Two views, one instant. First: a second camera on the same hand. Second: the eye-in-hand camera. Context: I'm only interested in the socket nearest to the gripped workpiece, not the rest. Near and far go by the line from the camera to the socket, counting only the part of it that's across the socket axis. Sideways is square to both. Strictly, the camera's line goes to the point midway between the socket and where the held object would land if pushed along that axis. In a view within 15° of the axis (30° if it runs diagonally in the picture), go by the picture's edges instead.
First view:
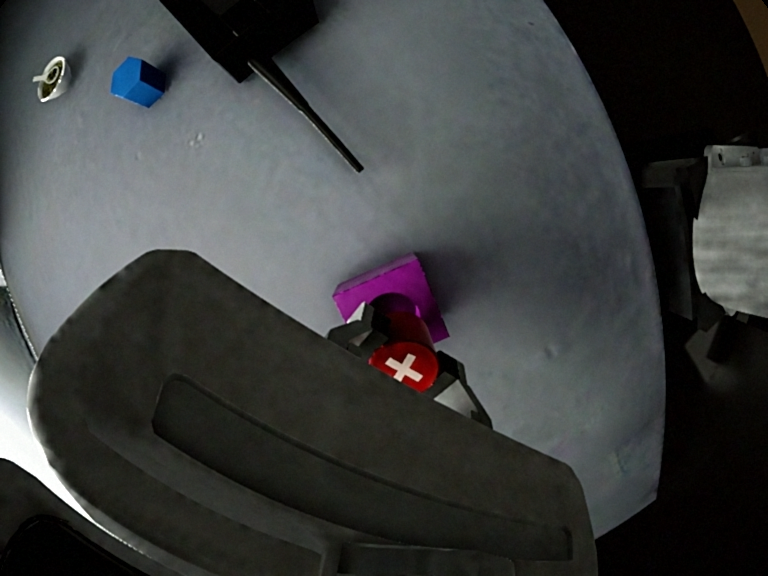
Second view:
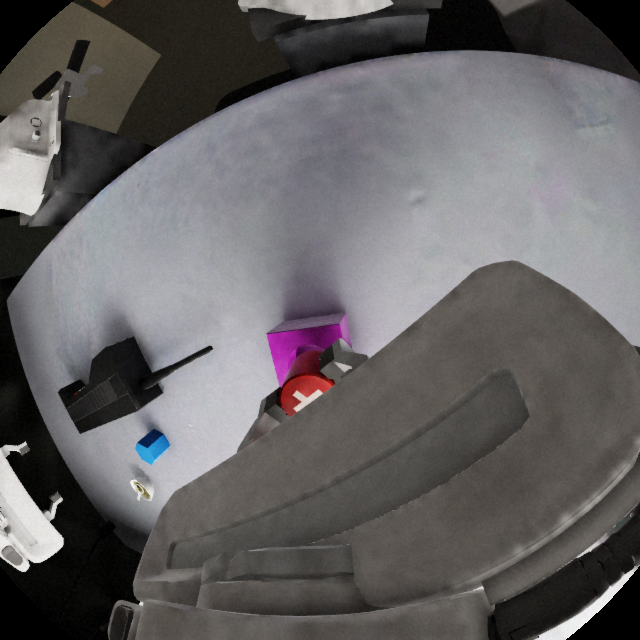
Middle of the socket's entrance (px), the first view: (391, 320)
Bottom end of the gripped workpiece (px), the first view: (399, 337)
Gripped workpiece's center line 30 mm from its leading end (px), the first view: (404, 370)
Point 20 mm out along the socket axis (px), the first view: (394, 332)
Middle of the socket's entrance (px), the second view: (311, 367)
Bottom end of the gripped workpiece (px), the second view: (315, 374)
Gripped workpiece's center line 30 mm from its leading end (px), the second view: (309, 400)
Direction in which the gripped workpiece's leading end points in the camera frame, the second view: [0.09, -0.26, 0.96]
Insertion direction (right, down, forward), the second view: [0.20, -0.23, 0.95]
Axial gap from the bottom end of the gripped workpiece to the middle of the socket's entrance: 13.1 mm
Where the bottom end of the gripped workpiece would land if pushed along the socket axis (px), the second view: (320, 365)
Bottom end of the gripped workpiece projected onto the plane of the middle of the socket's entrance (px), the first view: (397, 329)
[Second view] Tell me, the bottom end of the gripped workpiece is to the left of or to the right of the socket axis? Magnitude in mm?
Right, 4.4 mm
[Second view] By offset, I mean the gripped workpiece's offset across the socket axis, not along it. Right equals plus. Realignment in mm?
-4.4 mm
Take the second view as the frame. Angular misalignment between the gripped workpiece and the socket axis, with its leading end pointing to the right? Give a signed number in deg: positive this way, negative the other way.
-7
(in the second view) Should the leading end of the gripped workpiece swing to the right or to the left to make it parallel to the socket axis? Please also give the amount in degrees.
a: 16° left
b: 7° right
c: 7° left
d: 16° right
b
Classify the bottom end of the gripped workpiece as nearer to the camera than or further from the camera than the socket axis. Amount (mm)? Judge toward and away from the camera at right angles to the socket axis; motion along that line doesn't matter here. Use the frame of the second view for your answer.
Nearer, 4.5 mm
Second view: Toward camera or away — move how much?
4.5 mm away from the camera.
